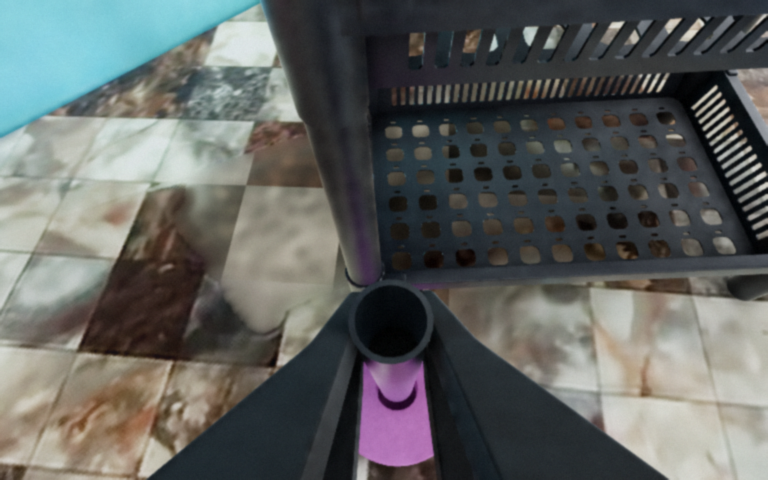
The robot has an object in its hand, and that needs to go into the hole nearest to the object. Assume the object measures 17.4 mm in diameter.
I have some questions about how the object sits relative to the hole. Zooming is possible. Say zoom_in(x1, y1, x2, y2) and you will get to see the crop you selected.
zoom_in(350, 310, 450, 410)
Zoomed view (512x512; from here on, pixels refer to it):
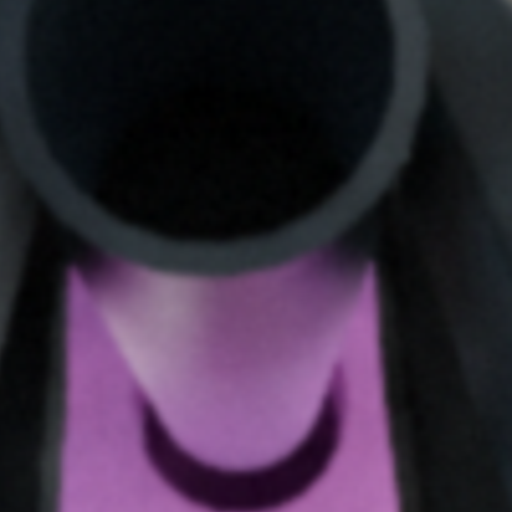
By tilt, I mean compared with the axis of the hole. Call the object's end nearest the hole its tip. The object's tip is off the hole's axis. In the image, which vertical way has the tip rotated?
Up
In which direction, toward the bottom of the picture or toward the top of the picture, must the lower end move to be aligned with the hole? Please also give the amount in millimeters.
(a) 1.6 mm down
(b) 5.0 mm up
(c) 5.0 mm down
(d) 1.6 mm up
a
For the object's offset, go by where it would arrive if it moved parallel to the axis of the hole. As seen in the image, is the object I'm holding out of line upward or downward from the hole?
upward
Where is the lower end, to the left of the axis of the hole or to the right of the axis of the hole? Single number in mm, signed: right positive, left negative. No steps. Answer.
-0.1
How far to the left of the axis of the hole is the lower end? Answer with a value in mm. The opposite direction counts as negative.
0.1
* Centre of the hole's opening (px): [239, 398]
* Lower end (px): [237, 378]
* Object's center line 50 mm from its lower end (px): [232, 320]
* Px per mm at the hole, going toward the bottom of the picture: 10.2
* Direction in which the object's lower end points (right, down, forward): [0.04, 0.41, 0.91]
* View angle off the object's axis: 5°
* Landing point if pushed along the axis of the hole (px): [238, 382]
